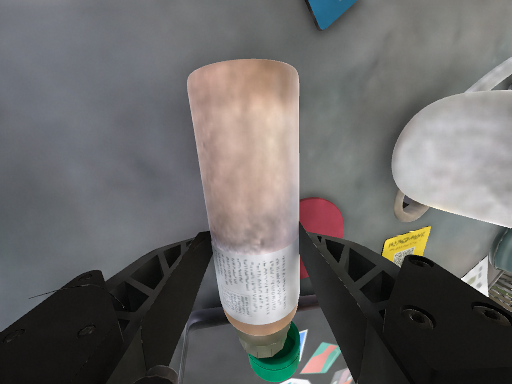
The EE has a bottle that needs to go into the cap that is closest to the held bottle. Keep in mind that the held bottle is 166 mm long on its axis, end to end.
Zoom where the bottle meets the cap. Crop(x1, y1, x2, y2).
crop(120, 140, 350, 370)
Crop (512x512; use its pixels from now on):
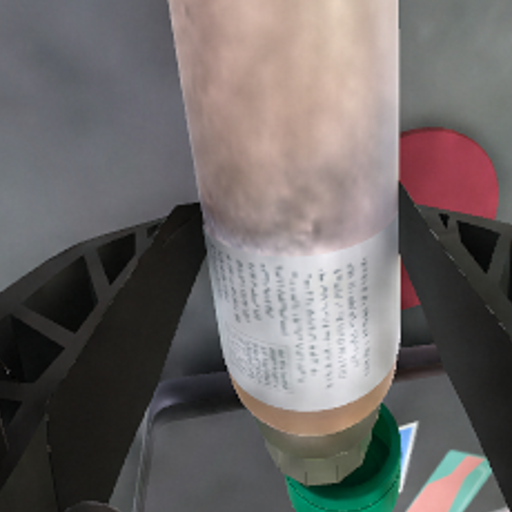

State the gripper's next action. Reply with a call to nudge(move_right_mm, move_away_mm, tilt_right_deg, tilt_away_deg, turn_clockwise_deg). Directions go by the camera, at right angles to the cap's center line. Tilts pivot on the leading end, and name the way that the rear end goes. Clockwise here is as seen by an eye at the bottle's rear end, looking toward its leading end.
nudge(7.1, 2.5, 0, 4, 0)

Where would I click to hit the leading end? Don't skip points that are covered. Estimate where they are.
[317, 427]

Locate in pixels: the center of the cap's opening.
[339, 434]

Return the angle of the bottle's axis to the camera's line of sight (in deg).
37

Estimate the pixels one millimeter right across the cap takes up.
3.0

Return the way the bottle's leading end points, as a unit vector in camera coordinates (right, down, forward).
[0.07, 0.95, 0.29]

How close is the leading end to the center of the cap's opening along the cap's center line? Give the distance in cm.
0.66 cm

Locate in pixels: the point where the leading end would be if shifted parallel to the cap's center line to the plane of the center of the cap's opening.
[319, 443]

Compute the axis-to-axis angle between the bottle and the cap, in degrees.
4
